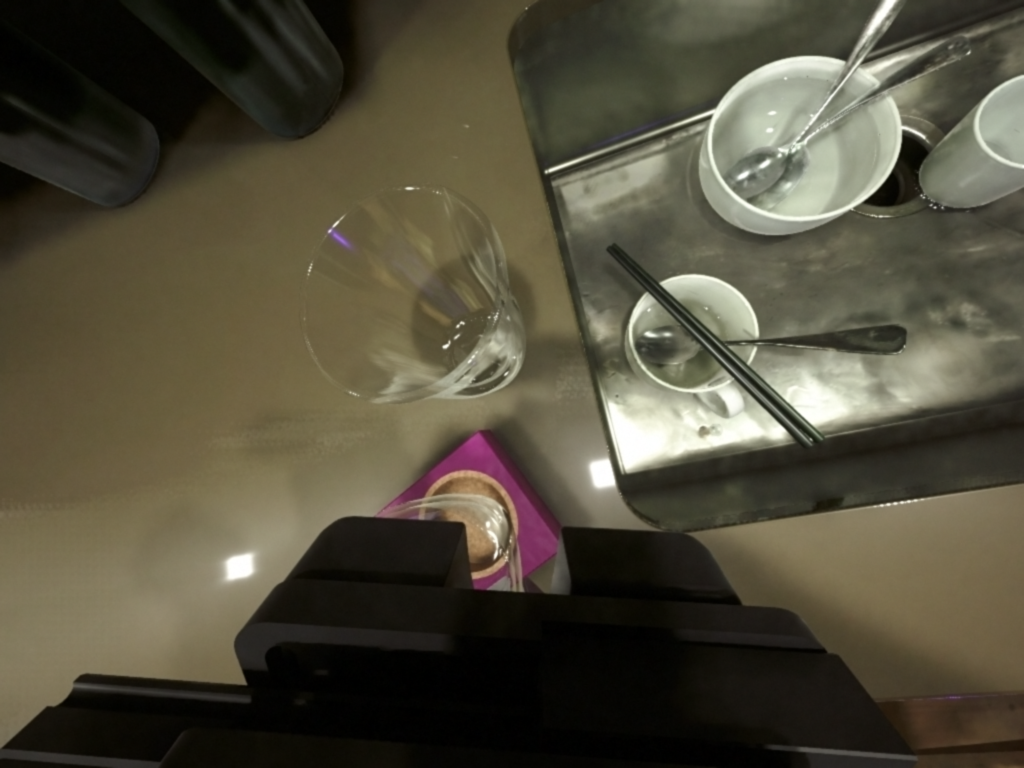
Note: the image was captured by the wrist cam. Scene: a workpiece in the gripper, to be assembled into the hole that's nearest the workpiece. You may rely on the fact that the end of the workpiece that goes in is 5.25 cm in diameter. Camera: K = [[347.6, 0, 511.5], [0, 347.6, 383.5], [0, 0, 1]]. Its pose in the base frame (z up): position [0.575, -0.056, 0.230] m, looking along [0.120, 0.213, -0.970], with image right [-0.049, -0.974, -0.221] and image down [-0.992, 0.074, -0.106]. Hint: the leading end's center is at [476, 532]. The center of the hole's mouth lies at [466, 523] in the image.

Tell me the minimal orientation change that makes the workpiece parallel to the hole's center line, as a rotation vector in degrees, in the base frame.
[-3, 3, 0]
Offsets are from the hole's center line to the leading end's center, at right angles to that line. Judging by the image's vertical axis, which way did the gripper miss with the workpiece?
Down
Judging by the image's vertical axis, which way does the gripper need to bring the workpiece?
Up
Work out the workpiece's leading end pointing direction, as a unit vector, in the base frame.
[0.05, 0.05, -1.00]
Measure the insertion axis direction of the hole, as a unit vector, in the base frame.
[0.00, 0.00, -1.00]
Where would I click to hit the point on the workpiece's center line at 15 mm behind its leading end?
[469, 542]
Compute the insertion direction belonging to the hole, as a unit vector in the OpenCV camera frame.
[0.22, 0.11, 0.97]
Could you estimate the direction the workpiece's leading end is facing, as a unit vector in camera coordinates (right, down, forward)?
[0.16, 0.06, 0.98]
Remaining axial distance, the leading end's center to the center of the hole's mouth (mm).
1.1 mm
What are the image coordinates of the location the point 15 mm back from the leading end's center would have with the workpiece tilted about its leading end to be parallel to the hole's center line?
[467, 541]
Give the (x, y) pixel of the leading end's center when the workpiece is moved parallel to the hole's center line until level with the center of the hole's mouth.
[476, 532]
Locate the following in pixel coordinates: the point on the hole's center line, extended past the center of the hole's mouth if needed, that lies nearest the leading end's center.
[466, 524]
